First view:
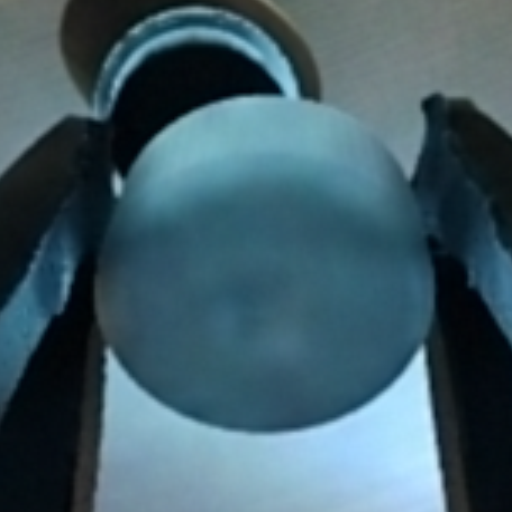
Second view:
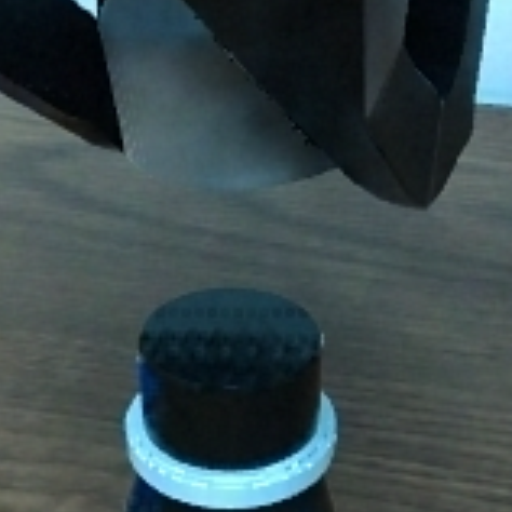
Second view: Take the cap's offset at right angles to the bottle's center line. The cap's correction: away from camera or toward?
Away from the camera.
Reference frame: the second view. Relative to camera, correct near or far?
Far
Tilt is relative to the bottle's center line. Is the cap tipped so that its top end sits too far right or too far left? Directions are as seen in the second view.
left
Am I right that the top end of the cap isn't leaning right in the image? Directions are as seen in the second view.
Yes
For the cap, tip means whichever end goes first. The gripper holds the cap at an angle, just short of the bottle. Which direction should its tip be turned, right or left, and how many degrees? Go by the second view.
Left, 8 degrees
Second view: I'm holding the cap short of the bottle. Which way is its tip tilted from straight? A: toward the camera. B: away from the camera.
B
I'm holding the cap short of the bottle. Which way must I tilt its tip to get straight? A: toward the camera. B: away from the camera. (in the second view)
A
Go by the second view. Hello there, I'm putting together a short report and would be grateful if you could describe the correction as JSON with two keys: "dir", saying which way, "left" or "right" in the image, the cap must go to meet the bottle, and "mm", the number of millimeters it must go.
{"dir": "left", "mm": 3}
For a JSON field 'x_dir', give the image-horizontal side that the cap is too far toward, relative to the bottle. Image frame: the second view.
right
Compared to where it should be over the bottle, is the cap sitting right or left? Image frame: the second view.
right
